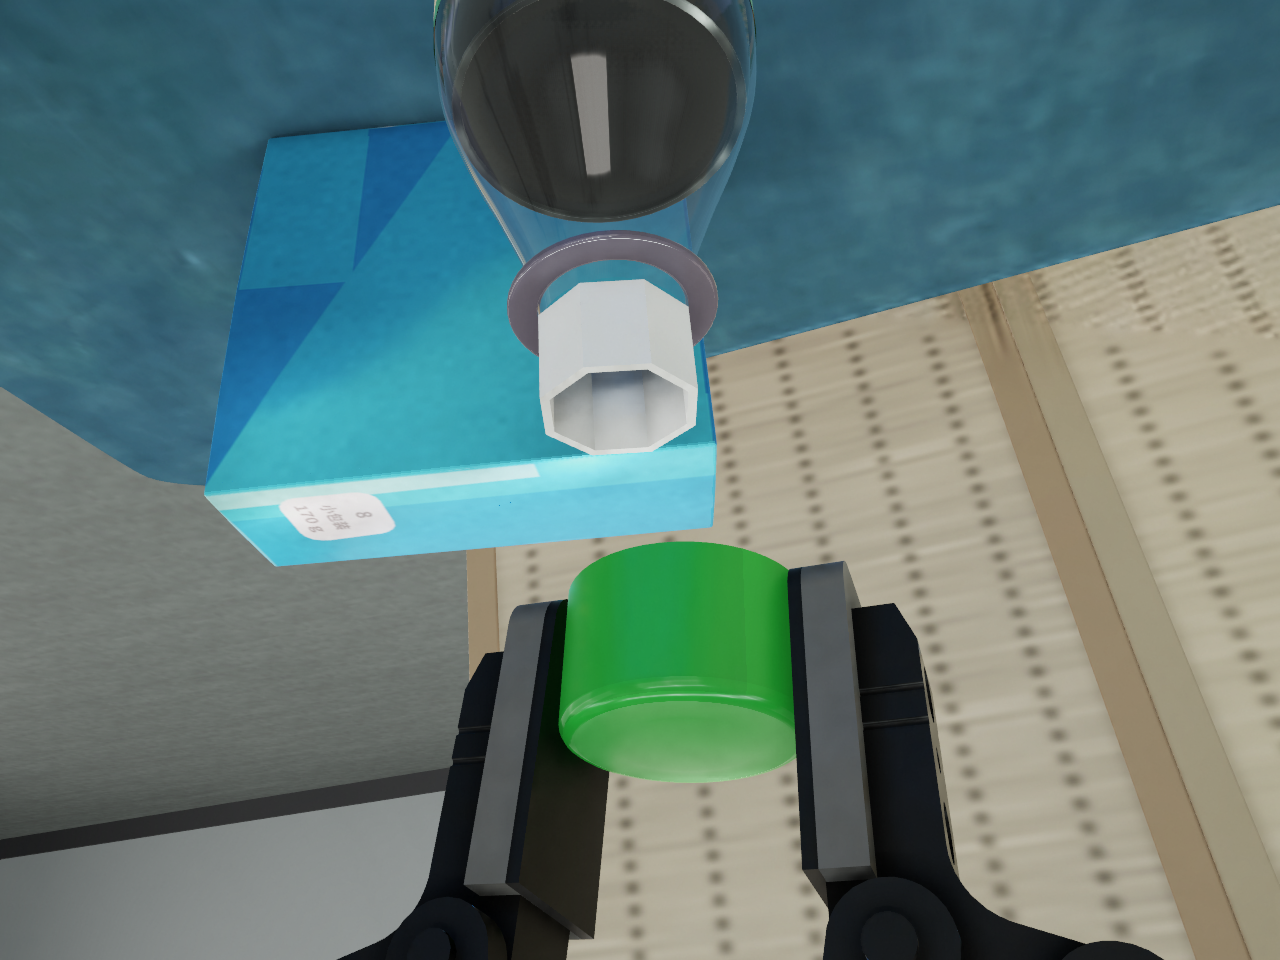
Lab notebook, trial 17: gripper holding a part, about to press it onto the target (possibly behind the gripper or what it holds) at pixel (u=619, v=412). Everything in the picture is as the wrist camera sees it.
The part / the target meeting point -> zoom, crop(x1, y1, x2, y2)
crop(420, 220, 1100, 900)
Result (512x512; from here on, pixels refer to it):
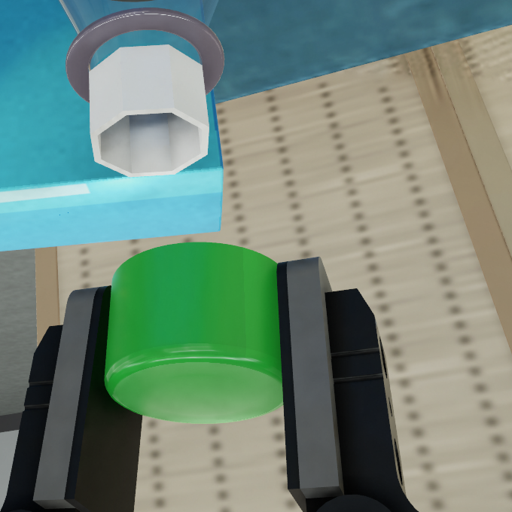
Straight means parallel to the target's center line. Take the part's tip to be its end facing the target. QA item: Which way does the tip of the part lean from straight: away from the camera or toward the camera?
The tip leans 4° away from the camera.
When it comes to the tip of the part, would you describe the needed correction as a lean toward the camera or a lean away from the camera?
Toward
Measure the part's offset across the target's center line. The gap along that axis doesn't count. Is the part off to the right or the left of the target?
It's off to the right.
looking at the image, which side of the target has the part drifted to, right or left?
right
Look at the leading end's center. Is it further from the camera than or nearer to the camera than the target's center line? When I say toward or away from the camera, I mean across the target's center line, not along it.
Nearer
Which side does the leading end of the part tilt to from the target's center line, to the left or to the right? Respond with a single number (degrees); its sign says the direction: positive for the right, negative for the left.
5
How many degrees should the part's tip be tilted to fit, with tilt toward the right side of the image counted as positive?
-5°
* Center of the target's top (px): (150, 144)
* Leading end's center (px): (200, 288)
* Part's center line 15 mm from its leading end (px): (200, 371)
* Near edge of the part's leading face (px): (199, 241)
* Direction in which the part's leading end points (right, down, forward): [0.03, -0.82, 0.57]
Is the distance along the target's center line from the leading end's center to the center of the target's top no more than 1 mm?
No
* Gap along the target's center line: 34.7 mm
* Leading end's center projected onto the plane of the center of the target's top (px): (184, 125)
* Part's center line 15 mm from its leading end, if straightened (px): (208, 373)
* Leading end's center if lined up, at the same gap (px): (161, 304)
